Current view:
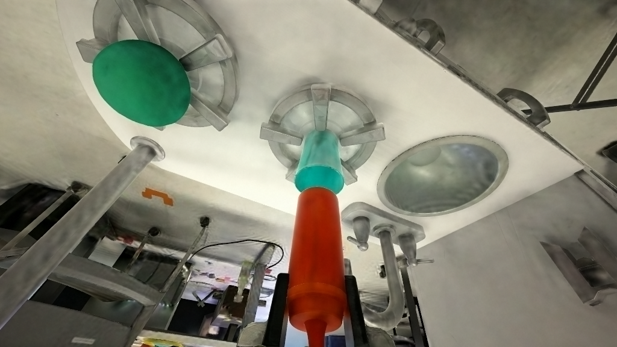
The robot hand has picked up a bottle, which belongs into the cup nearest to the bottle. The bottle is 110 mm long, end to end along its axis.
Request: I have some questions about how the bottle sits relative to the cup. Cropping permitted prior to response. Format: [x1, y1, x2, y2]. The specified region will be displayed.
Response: [120, 7, 460, 347]
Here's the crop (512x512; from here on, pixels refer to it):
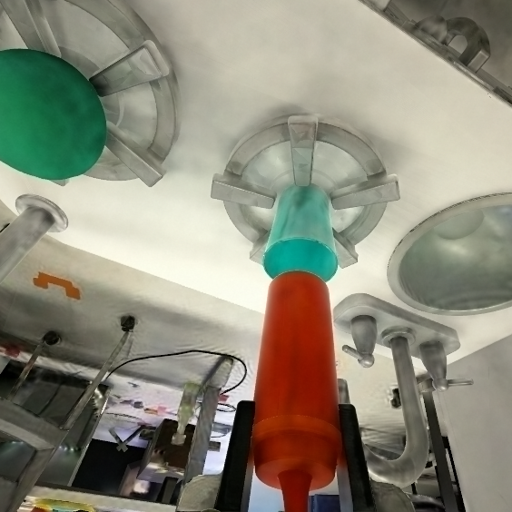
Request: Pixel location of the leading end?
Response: [298, 292]
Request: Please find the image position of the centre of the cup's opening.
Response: [300, 265]
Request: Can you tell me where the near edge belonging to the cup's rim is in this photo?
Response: [301, 239]
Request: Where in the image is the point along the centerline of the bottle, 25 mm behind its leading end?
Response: [296, 326]
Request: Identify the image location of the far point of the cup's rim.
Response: [298, 287]
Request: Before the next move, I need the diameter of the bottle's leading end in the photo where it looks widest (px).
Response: 61
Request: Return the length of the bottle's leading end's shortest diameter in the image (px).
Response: 43
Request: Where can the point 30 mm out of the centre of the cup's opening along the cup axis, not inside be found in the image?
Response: [297, 303]
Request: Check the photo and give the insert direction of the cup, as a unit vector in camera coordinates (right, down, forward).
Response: [0.08, -0.71, 0.70]
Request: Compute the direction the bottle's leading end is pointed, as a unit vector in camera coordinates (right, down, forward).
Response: [0.08, -0.61, 0.79]
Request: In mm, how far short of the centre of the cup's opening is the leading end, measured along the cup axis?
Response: 26.2 mm
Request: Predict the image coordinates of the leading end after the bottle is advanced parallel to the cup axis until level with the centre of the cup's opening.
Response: [300, 258]
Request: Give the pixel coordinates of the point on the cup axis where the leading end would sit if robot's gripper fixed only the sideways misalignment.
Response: [298, 298]
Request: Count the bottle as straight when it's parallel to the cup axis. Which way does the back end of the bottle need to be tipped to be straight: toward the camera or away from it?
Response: The back end needs to be tipped away from the camera.
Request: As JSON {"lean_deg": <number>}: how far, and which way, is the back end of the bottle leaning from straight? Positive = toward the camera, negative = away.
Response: {"lean_deg": 7}
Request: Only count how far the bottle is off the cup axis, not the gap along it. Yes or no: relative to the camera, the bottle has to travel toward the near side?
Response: No
